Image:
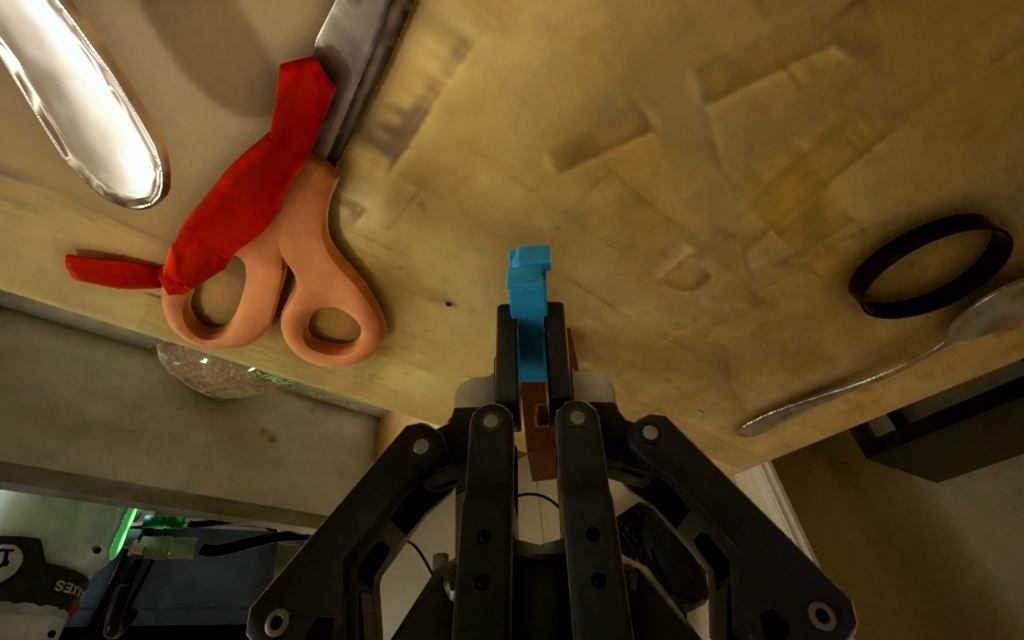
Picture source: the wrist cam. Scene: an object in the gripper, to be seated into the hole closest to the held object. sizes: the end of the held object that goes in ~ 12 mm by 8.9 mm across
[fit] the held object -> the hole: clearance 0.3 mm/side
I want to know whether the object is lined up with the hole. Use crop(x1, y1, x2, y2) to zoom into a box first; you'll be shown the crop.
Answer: crop(440, 290, 600, 450)
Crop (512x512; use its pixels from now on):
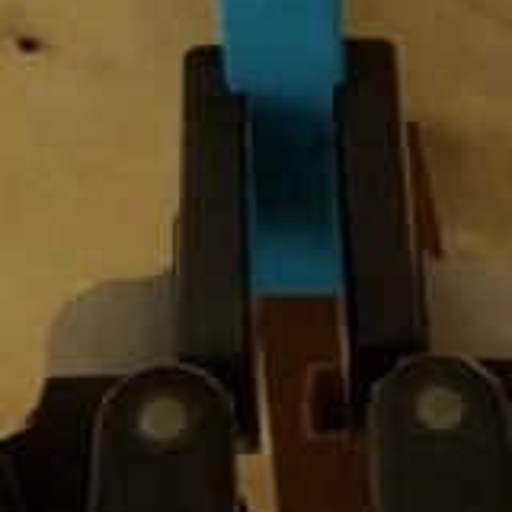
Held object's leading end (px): [302, 266]
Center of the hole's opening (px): [355, 396]
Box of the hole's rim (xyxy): [309, 361, 406, 433]
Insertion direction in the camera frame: [0.11, 0.65, 0.75]

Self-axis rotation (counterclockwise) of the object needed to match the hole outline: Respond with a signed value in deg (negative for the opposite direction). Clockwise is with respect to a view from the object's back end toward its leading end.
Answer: 6

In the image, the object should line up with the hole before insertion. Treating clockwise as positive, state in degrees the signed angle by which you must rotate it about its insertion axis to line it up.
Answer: -6°

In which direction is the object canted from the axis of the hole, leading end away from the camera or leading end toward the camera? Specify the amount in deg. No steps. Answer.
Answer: 1° toward

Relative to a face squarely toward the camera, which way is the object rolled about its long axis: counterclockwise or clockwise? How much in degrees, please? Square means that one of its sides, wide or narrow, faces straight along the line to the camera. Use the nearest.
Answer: 3° clockwise

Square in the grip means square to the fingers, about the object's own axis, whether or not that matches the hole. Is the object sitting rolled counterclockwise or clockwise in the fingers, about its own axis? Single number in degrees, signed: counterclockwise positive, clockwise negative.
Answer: -1

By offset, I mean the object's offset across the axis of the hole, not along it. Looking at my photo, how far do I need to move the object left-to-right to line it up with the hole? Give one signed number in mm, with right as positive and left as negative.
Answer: +5.0 mm

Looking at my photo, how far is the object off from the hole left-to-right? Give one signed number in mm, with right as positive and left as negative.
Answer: -5.0 mm

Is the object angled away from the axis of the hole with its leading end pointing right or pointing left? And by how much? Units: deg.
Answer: 2° left

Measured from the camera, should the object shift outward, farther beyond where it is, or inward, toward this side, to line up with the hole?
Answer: Inward

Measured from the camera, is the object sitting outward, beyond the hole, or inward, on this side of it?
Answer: Outward
